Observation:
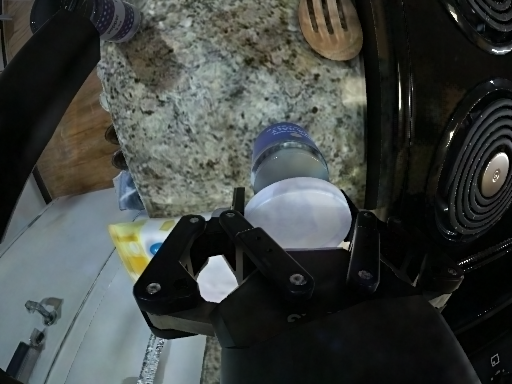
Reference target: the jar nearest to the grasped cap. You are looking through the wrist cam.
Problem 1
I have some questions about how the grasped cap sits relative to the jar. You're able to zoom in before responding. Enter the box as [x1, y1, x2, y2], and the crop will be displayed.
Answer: [210, 110, 380, 280]
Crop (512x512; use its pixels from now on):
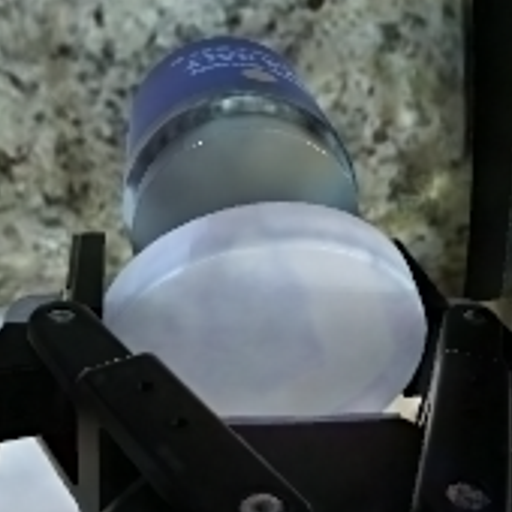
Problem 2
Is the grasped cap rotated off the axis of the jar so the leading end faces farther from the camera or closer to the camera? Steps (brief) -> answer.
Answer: Leading end at (257, 332)
10 mm back along its center line: (264, 369)
If it were straight, that would be at (264, 362)
The difference has a component of 6.9 px farther from the camera
At about 3.94 px/mm, that's 6.9 / 3.94 = 1.8 mm
Its tail end leans asin(1.8 / 10) = 10° that way, so its leading end points closer to the camera
So: Closer
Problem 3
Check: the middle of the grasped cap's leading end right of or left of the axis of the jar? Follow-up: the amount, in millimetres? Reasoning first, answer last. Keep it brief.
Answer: Leading end at (257, 332), jar at (248, 237)
Gap along the axis ≈ 39.4 mm
Pushed straight on, it lands at (237, 239)
Its miss has a component of 11.0 px left
Scale that way ≈ 3.96 px/mm
Offset = 11.0 / 3.96 = 2.8 mm
So: Left, 2.8 mm
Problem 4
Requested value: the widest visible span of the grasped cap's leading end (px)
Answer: 322 px
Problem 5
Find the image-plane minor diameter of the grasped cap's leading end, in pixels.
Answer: 220 px
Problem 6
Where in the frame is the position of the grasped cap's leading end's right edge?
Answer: (414, 295)
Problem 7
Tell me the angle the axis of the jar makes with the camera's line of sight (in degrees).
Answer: 29°
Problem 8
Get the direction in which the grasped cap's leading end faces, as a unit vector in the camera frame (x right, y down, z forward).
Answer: [-0.02, -0.63, 0.77]
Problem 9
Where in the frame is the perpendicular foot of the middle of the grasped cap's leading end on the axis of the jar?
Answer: (270, 329)
